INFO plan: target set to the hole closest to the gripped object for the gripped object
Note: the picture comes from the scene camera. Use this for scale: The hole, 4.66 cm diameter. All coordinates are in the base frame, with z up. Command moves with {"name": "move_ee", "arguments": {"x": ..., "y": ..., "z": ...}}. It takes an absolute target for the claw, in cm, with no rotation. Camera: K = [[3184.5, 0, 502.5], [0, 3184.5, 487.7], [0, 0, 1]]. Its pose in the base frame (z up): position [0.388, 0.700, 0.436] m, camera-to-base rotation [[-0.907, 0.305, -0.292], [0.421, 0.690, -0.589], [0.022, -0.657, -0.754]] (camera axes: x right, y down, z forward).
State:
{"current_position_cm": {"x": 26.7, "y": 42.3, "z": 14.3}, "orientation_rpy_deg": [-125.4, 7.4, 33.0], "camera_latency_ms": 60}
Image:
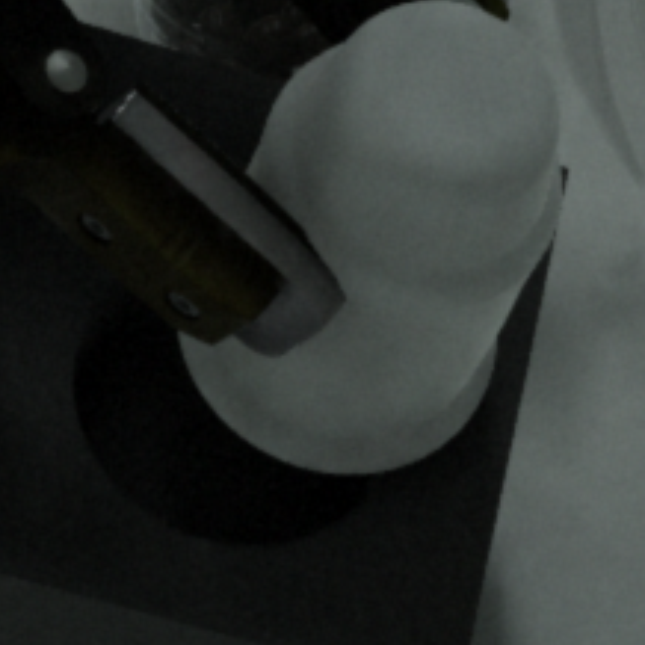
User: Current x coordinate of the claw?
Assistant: 26.7
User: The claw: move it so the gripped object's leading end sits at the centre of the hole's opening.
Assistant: {"name": "move_ee", "arguments": {"x": 28.4, "y": 42.7, "z": 14.0}}
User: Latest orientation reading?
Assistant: [-125.4, 7.4, 33.0]
